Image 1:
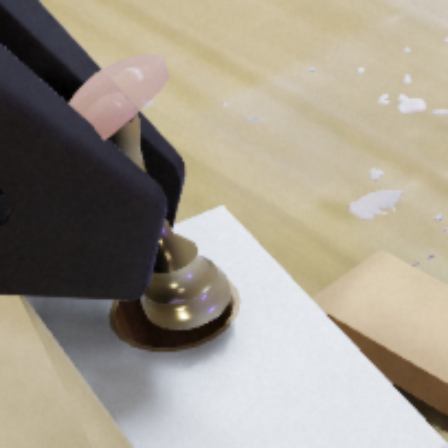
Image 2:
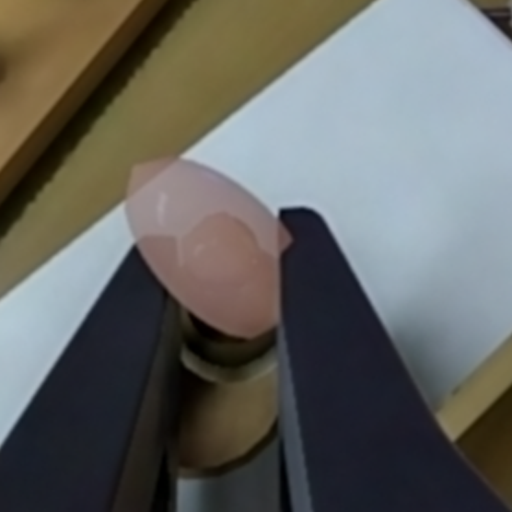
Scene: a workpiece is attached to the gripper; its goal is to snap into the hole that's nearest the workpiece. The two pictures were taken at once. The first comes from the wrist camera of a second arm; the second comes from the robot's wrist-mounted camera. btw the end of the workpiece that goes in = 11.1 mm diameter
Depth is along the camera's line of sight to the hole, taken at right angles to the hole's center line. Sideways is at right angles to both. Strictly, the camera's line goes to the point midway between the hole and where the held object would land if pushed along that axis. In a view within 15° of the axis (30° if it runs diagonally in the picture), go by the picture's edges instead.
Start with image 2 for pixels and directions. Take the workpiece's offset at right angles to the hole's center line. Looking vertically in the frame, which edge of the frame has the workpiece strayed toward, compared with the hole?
The top edge
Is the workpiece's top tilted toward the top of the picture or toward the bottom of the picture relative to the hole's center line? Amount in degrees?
Down, 5°
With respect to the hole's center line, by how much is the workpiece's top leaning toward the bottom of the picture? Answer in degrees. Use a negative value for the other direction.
5
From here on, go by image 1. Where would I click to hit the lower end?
(189, 303)
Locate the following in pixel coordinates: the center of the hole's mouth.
(175, 308)
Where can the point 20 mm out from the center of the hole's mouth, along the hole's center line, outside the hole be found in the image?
(123, 154)
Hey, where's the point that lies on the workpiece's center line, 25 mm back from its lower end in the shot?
(102, 94)
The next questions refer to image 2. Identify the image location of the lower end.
(232, 313)
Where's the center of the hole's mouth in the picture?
(197, 368)
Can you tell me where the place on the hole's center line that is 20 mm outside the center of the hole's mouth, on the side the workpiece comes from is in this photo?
(183, 299)
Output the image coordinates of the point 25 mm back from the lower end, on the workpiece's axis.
(219, 245)
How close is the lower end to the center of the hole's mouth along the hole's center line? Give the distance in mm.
3 mm
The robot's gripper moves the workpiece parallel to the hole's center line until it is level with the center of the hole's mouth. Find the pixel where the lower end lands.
(233, 323)
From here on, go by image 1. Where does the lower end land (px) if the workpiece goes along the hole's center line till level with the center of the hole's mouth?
(196, 324)
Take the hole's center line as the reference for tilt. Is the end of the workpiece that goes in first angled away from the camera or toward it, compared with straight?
toward
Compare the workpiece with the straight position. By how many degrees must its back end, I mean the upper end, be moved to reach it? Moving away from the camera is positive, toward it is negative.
-3°
